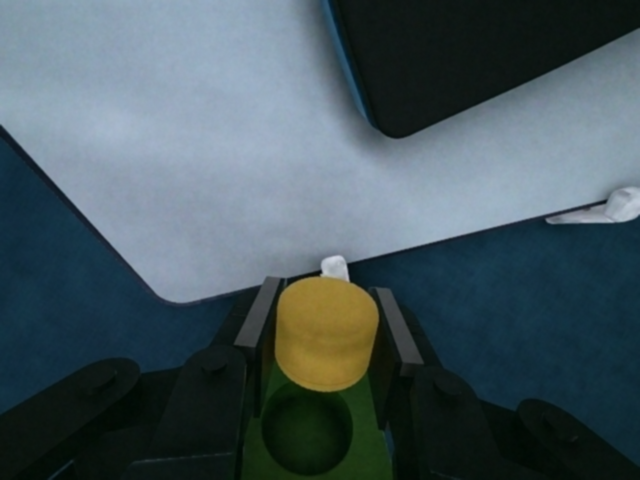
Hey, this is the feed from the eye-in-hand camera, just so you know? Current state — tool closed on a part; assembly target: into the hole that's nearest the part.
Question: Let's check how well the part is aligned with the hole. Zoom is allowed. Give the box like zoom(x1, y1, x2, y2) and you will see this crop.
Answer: zoom(190, 240, 430, 480)
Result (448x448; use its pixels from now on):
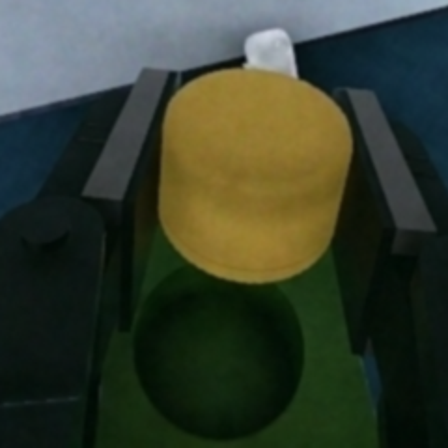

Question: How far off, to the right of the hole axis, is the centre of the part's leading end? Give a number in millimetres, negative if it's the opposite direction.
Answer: 0.4

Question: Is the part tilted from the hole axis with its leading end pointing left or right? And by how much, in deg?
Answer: 2 degrees right

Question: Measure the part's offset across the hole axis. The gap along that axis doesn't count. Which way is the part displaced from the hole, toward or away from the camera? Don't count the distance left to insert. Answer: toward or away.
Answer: away

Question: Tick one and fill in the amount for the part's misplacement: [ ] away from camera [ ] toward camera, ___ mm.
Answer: Away from camera, 3.4 mm
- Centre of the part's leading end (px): (246, 202)
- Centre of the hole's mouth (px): (219, 336)
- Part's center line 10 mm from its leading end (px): (253, 158)
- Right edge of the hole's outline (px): (304, 356)
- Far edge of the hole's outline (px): (233, 261)
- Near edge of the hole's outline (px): (201, 437)
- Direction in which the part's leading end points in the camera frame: [-0.10, 0.90, 0.43]
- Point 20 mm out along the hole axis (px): (232, 269)
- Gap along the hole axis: 33.1 mm
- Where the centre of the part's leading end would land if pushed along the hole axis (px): (224, 319)
